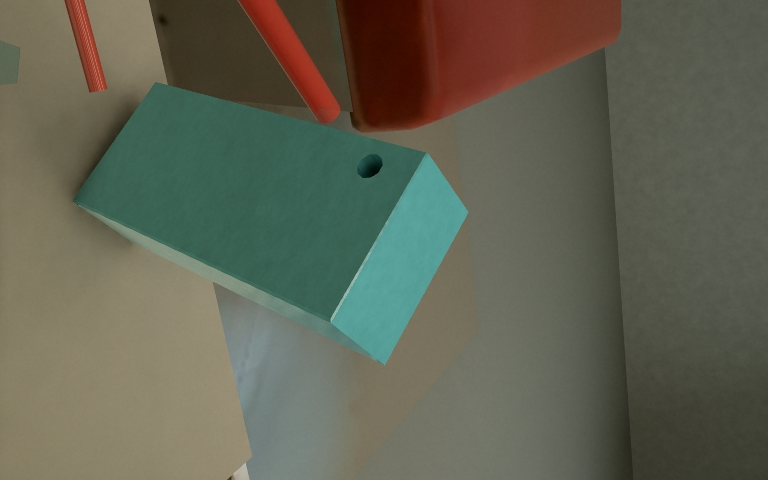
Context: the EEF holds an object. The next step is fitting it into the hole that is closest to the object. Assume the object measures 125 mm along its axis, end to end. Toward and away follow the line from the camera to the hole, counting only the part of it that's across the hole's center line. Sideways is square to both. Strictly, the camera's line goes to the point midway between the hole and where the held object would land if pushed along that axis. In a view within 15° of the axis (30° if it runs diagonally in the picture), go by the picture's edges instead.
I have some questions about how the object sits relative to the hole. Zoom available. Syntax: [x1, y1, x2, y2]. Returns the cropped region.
[160, 0, 460, 300]
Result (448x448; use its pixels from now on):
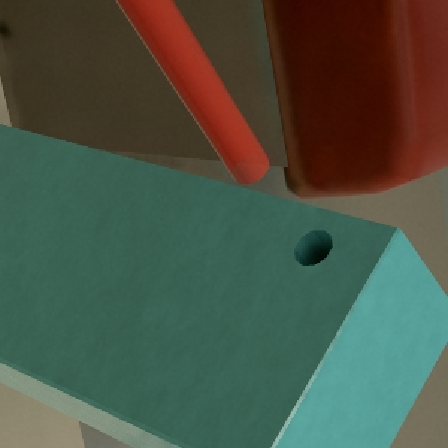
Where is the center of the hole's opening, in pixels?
(313, 247)
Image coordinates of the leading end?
(251, 168)
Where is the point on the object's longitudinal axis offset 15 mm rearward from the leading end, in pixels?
(203, 94)
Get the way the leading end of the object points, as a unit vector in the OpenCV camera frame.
[0.34, 0.49, 0.80]
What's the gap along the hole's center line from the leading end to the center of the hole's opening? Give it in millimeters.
27.0 mm
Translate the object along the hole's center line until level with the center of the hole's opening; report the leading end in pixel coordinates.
(334, 271)
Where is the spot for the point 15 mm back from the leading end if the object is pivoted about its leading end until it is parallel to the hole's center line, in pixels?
(193, 97)
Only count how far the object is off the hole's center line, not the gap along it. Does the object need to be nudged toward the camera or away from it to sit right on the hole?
Away from it
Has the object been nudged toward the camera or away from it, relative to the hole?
Toward it
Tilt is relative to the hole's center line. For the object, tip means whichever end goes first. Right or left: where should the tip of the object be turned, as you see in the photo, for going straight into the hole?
right
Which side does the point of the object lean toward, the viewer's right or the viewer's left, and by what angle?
The viewer's left, 5°
